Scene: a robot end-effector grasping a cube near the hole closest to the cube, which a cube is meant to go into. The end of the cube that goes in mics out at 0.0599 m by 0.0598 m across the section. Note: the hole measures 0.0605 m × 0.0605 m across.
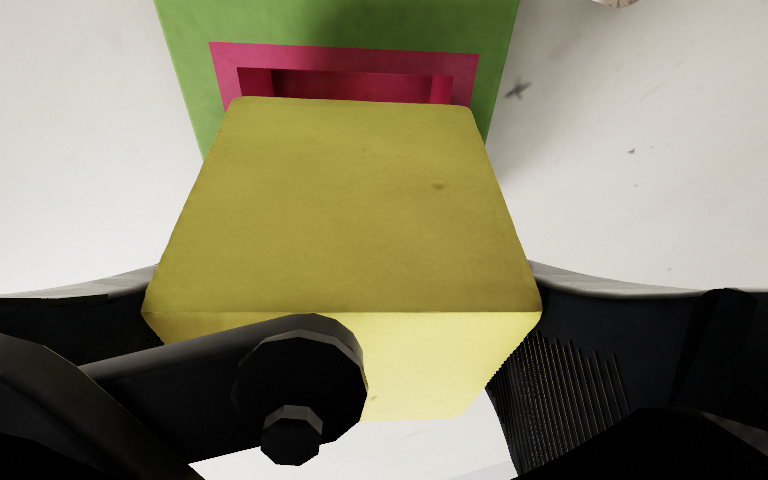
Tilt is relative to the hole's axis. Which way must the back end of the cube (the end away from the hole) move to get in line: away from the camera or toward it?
Toward it
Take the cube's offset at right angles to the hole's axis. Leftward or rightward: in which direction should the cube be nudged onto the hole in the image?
Leftward
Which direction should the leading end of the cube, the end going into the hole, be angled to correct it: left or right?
right
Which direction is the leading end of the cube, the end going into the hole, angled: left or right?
left
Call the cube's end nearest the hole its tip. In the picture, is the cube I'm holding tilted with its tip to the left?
Yes
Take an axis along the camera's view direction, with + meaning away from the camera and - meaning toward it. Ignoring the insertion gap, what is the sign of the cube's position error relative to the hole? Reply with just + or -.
+
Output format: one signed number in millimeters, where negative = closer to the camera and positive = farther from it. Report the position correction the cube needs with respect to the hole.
-1.6
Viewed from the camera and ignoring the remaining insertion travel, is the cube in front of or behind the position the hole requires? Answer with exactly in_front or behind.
behind
